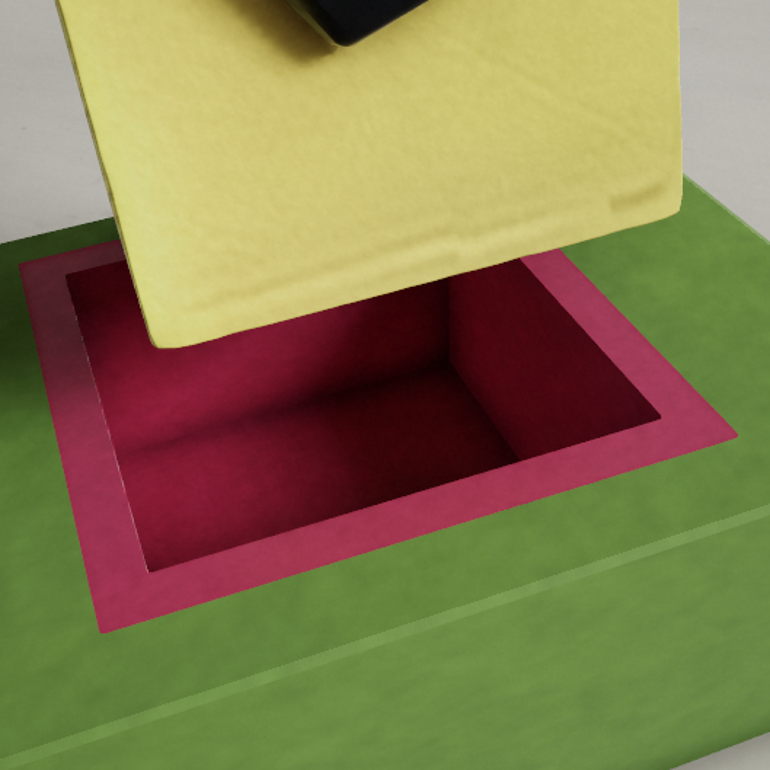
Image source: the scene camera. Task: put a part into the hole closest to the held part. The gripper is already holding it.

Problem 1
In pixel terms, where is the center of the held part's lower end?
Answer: [353, 212]
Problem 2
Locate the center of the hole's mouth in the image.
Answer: [328, 338]
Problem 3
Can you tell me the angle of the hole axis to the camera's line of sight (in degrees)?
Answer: 52.5 degrees
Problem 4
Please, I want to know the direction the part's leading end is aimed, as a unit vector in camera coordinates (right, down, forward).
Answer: [0.18, 0.87, 0.45]
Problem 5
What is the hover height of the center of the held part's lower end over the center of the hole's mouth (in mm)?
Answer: 11.6 mm
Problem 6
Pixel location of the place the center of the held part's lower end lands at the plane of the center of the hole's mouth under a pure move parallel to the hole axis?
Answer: [358, 286]
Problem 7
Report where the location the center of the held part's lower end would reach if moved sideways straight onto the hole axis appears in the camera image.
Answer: [321, 263]
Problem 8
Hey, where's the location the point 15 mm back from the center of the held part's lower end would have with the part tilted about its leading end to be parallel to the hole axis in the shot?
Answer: [345, 104]
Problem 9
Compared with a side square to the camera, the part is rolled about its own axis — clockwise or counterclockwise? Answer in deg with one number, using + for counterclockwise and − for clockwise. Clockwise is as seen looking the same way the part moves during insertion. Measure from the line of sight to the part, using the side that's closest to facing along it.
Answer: +13.0
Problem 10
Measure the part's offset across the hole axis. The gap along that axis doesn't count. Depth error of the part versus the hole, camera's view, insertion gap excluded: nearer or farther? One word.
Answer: farther
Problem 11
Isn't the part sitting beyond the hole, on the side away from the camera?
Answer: Yes
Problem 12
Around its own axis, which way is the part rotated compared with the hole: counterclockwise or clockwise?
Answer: Clockwise
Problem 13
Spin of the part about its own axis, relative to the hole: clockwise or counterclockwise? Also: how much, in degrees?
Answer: Clockwise, 2.4 degrees
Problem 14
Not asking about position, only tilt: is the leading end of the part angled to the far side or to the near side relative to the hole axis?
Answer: Near side
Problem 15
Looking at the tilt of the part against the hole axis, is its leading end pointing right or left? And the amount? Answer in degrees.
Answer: Right, 5.3 degrees
